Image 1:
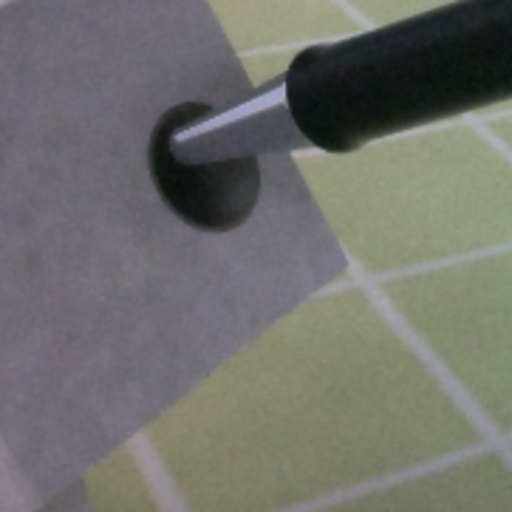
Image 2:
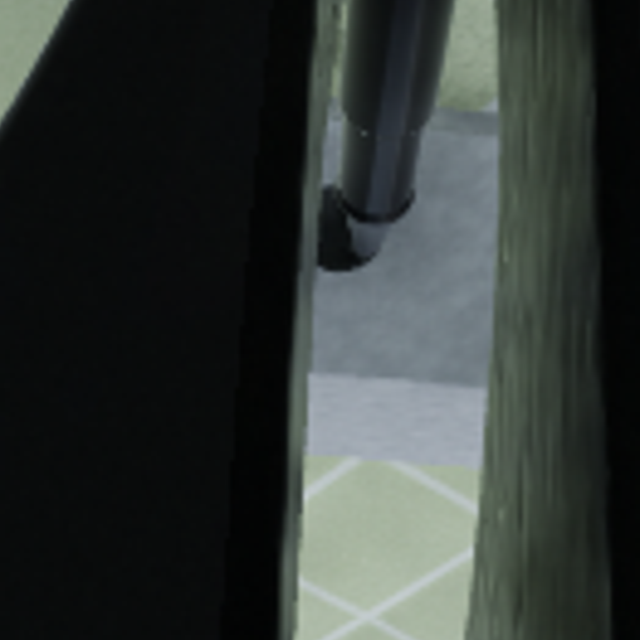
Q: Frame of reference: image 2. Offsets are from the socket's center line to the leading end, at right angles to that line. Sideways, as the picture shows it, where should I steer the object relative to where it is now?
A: Further left
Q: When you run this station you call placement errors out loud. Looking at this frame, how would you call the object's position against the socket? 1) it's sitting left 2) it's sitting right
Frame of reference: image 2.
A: 2
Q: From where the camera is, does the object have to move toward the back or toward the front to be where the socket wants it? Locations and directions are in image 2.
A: back
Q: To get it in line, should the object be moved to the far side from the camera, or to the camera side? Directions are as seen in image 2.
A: To the far side from the camera, 2.7 mm.
